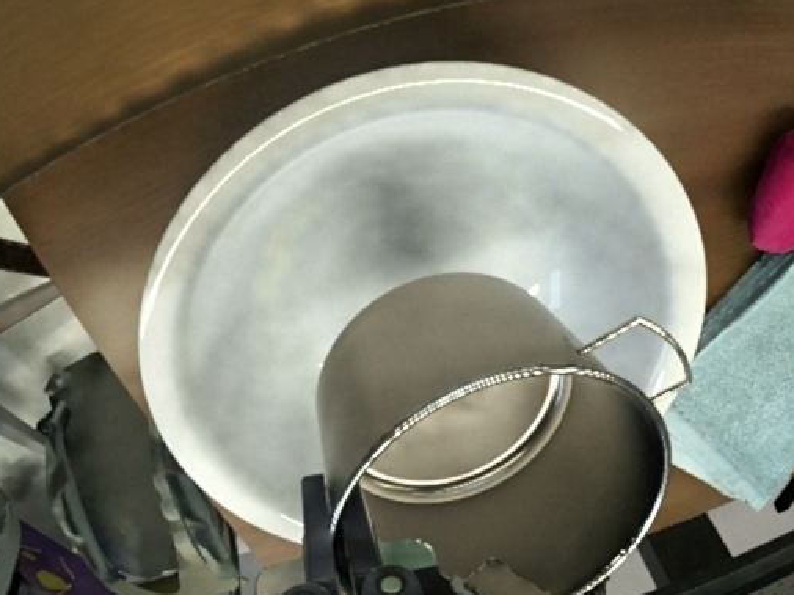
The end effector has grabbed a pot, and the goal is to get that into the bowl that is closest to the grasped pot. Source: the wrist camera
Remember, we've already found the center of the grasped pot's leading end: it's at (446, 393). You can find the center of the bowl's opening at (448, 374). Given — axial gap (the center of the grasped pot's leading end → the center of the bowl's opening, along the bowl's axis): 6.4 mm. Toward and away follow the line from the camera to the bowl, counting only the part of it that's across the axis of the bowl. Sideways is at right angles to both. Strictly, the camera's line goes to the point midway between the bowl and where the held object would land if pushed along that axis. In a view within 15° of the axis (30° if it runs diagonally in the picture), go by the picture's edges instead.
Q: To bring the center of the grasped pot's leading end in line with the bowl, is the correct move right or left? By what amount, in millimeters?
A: Right, 3 mm
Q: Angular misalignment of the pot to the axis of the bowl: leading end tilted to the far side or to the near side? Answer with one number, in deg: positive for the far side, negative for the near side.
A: +5
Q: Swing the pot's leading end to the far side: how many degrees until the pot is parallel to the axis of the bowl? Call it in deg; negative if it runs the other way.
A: -5
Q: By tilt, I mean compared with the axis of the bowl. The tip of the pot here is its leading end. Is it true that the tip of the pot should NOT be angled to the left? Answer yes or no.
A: yes
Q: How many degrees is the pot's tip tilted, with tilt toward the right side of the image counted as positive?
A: -4°
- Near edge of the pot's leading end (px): (401, 282)
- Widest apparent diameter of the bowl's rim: 536 px
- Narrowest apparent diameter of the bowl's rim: 440 px
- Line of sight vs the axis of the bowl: 39 degrees
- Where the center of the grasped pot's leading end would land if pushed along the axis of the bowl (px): (442, 382)
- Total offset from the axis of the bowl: 4 mm
